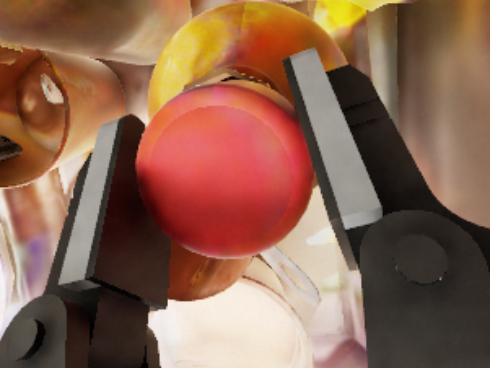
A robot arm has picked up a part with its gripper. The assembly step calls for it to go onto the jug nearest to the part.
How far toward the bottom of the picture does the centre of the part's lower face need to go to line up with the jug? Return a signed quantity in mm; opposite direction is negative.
-6.1

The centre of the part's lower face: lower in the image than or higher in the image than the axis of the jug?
lower

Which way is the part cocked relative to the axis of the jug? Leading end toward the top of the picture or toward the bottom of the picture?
up
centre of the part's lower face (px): (237, 151)
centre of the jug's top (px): (226, 125)
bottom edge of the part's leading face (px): (238, 217)
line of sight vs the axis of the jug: 11°
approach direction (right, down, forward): [0.12, -0.15, 0.98]
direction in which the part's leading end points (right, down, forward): [0.16, -0.19, 0.97]
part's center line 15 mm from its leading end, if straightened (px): (229, 165)
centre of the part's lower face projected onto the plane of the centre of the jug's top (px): (239, 148)
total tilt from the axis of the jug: 3°
